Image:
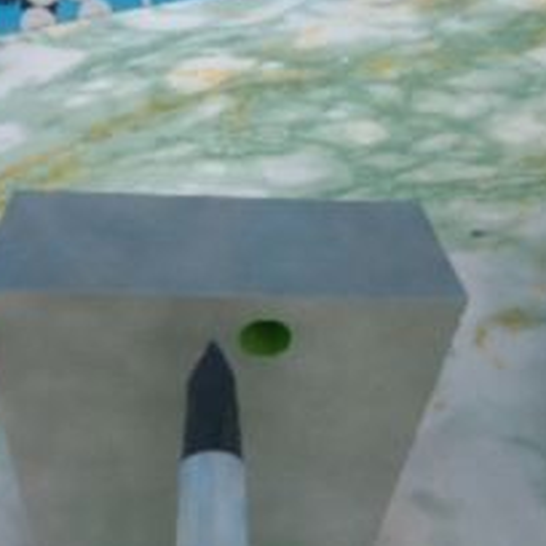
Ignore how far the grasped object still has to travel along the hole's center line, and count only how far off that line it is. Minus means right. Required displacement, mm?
-6.3 mm

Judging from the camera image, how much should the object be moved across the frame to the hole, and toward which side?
6.3 mm toward the right

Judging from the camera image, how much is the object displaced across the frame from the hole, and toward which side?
6.3 mm toward the left

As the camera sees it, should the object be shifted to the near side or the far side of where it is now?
the far side

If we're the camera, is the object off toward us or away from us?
toward us

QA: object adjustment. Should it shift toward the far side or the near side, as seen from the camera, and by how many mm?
Far side, 6.4 mm
